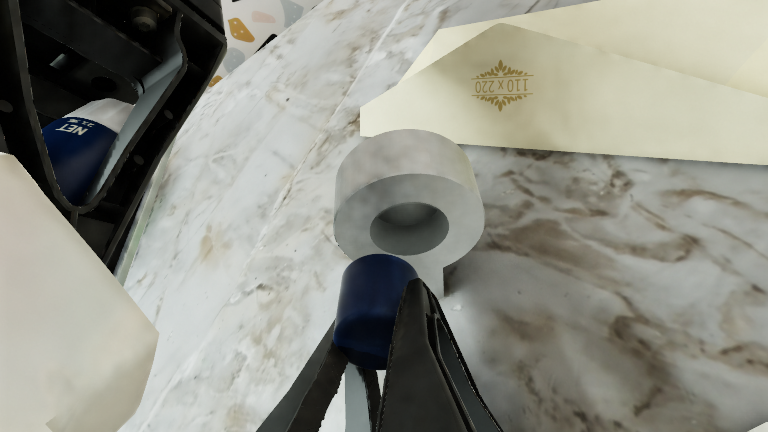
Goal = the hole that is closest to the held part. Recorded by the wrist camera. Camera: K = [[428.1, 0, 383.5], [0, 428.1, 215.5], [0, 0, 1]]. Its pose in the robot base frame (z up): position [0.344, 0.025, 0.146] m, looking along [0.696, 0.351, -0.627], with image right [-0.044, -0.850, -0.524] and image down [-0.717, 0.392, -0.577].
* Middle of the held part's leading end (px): (380, 283)
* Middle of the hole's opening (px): (409, 230)
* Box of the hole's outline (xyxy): [369, 202, 448, 255]
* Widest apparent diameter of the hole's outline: 80 px
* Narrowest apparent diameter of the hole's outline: 53 px
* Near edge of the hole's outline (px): (408, 202)
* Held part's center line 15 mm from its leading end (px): (378, 317)
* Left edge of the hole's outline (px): (369, 233)
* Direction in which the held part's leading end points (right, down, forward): [0.03, -0.57, 0.82]
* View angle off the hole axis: 48°
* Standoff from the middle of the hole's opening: 15.6 mm
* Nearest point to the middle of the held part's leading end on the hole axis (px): (413, 266)
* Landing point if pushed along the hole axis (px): (378, 247)
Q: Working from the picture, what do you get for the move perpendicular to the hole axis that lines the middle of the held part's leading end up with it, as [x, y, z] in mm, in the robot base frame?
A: [0.0, -13.5, 1.6]
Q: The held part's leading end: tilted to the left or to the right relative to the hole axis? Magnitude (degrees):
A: 3° right
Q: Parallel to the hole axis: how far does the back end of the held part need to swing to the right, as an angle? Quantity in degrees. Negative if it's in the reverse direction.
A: 3
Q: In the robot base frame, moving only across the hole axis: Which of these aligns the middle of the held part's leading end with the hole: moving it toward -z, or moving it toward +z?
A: +z
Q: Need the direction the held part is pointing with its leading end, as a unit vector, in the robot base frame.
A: [0.98, 0.04, -0.20]
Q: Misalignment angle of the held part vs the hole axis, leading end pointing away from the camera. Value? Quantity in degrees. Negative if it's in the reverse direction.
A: 11
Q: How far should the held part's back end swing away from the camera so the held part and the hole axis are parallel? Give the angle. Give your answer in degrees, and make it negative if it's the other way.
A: 11
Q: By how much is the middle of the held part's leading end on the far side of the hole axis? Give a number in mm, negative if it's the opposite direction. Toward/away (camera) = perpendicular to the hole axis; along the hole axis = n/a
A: 7.7
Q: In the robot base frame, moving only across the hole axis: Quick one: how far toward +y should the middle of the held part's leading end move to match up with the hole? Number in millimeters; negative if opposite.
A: -13.5
